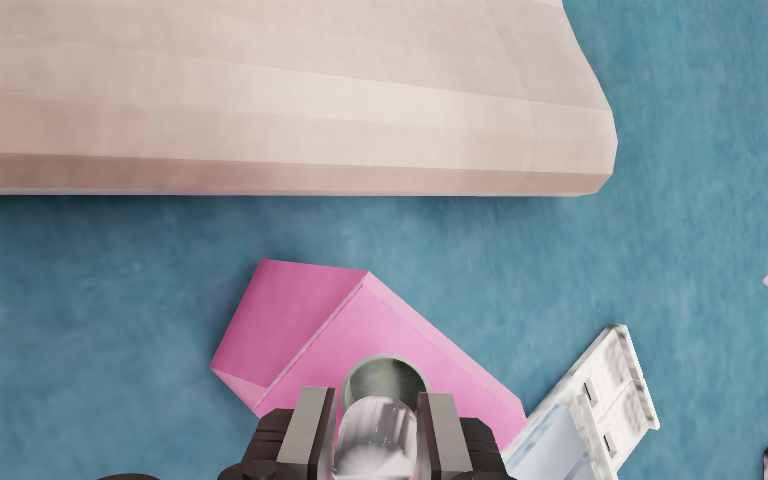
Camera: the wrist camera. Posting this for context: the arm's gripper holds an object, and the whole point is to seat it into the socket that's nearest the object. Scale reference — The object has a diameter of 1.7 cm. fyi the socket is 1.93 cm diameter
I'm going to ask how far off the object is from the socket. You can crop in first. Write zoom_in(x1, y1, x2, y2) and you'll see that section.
zoom_in(280, 260, 500, 480)
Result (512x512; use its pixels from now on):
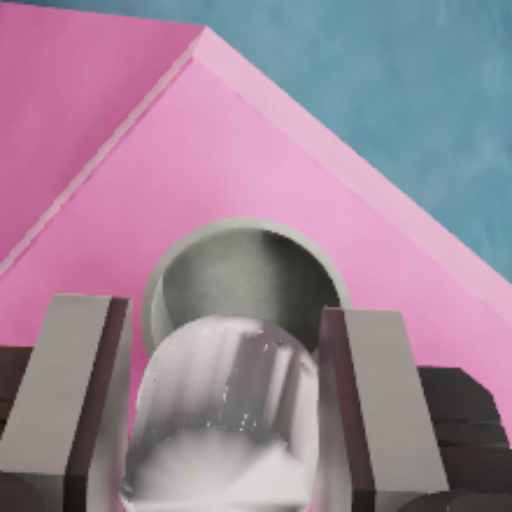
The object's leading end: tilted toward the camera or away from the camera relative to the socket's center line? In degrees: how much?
toward, 4°
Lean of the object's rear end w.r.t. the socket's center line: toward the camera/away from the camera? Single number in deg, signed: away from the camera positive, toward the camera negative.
4
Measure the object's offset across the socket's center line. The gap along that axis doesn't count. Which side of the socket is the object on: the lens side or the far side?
the far side
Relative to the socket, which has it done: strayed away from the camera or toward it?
away
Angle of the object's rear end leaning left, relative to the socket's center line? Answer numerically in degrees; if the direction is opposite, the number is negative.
1
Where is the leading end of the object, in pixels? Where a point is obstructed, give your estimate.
(233, 402)
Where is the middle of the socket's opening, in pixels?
(246, 320)
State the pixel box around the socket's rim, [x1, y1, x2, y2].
[150, 227, 342, 412]
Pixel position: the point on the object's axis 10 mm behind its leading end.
(222, 454)
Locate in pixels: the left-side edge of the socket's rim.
(152, 303)
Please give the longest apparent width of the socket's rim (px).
192 px
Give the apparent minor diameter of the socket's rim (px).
183 px
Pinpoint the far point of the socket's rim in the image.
(230, 411)
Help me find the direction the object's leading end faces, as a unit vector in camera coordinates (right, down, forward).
[0.09, -0.20, 0.98]
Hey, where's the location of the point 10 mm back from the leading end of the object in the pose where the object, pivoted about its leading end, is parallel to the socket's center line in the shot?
(225, 447)
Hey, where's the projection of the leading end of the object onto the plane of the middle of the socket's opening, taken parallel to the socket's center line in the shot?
(245, 335)
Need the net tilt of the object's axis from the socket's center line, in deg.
4°
